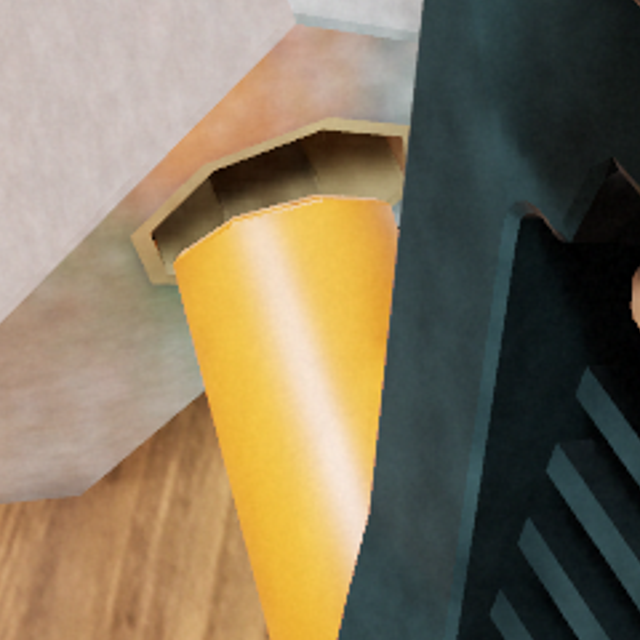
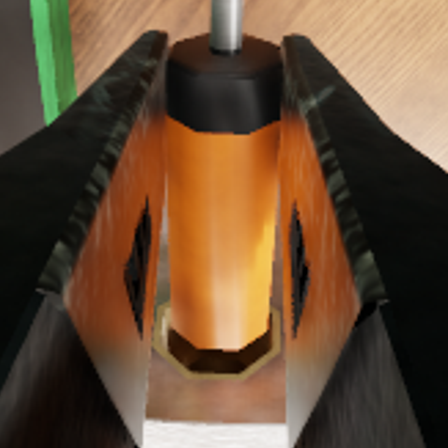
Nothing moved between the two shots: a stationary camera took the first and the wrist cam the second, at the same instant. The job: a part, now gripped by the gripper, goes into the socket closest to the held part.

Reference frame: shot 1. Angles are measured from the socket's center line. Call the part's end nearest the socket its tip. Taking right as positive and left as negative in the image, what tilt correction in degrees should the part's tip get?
-6°

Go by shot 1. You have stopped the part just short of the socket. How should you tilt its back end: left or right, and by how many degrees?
Right, 6°

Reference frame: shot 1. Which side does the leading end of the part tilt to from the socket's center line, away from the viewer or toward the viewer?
Toward

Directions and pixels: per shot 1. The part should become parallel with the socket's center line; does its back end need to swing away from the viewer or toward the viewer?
Toward
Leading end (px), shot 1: (282, 237)
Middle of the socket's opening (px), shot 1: (282, 207)
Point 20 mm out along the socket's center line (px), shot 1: (371, 422)
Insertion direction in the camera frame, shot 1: [-0.36, -0.85, 0.39]
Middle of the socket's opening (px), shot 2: (217, 330)
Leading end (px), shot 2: (219, 320)
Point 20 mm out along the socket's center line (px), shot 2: (217, 270)
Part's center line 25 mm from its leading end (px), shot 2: (221, 227)
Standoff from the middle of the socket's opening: 2.4 mm
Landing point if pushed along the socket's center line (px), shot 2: (219, 326)
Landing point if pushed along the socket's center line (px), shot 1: (272, 212)

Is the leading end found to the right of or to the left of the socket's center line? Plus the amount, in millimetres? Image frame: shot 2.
0.5 mm right
